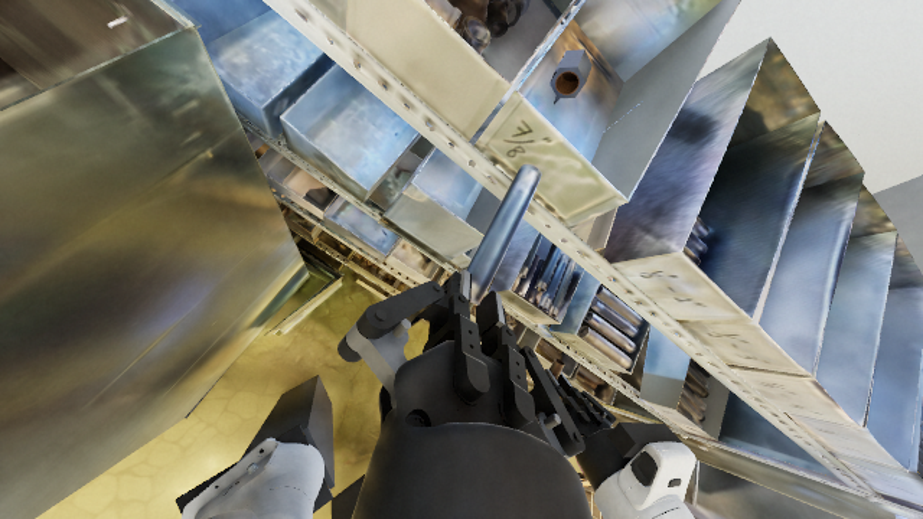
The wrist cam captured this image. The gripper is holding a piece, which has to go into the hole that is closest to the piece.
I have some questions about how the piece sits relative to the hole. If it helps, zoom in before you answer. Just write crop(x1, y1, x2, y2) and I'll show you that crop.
crop(440, 40, 680, 280)
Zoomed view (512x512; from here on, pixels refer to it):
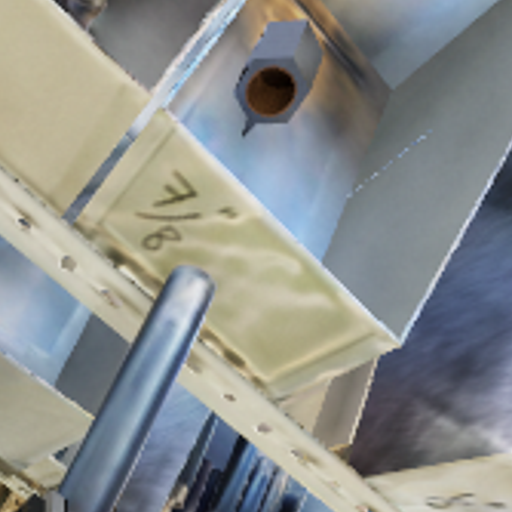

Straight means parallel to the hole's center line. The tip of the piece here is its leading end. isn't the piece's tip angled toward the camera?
yes

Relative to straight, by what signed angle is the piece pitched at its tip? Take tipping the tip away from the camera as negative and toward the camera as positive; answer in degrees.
+8°

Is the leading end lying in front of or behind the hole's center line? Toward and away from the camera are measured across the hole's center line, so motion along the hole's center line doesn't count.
In front

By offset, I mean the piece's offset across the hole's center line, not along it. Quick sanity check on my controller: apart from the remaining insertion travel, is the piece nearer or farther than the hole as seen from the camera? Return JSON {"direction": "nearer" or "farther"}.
{"direction": "nearer"}

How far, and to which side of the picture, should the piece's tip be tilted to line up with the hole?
4° to the left

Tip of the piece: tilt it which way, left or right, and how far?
4° to the left

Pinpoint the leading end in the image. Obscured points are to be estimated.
(193, 281)

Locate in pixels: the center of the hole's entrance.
(270, 92)

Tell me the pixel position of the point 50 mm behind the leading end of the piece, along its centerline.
(143, 382)

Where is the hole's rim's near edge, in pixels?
(279, 69)

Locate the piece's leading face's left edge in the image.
(170, 272)

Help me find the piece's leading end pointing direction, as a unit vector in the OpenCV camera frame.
[0.45, -0.86, 0.23]

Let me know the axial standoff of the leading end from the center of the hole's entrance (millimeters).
139.8 mm

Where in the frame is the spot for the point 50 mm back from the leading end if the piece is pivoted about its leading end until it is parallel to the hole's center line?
(154, 376)

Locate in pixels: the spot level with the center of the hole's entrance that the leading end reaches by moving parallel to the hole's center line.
(274, 81)

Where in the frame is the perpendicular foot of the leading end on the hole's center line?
(190, 291)
